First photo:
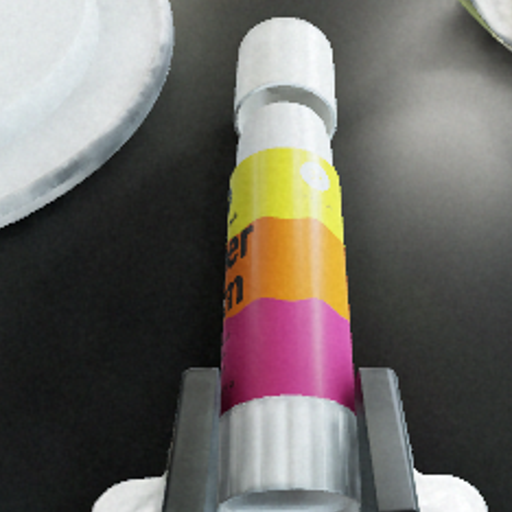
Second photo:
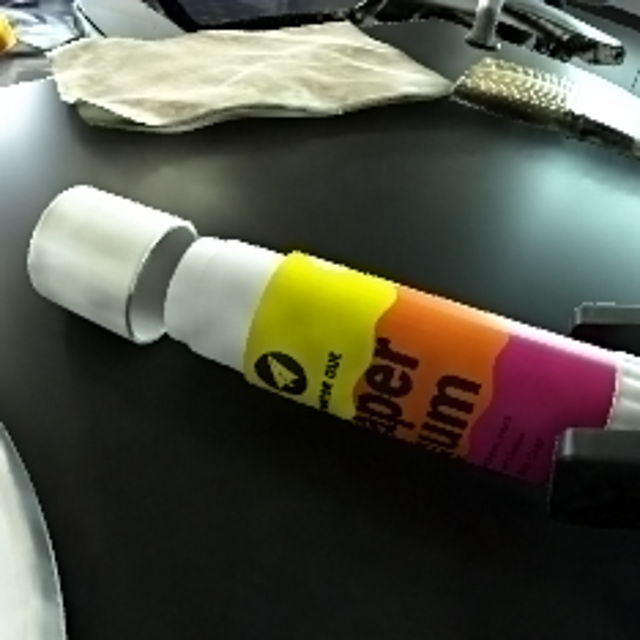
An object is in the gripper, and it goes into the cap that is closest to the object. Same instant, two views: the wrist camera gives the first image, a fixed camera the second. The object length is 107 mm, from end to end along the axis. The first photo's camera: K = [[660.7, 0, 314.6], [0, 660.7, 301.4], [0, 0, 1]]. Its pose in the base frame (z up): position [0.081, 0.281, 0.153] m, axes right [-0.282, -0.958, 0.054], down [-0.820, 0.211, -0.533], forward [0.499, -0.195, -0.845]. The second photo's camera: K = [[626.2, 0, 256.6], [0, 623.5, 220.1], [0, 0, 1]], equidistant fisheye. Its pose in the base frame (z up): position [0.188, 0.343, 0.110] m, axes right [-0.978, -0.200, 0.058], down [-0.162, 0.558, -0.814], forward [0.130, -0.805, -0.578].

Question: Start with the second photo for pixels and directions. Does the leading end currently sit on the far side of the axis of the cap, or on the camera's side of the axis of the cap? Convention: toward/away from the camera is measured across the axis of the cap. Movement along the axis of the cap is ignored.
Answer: Camera's side
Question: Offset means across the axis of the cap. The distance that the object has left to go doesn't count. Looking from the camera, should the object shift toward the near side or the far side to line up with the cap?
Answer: Far side
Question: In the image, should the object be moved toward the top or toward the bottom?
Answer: Bottom
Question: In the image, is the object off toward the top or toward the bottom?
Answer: Top
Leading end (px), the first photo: (284, 134)
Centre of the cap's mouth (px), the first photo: (285, 123)
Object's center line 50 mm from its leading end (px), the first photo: (286, 276)
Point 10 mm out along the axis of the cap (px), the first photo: (284, 147)
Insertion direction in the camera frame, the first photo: [-0.02, -0.85, 0.53]
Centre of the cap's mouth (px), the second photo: (165, 283)
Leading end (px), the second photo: (191, 287)
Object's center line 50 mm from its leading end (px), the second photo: (408, 364)
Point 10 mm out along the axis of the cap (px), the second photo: (203, 299)
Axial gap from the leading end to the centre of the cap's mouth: 0.71 cm
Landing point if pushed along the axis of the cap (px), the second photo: (164, 276)
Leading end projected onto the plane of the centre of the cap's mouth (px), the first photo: (284, 117)
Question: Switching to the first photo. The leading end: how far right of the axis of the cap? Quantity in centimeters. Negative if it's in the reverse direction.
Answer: -0.03
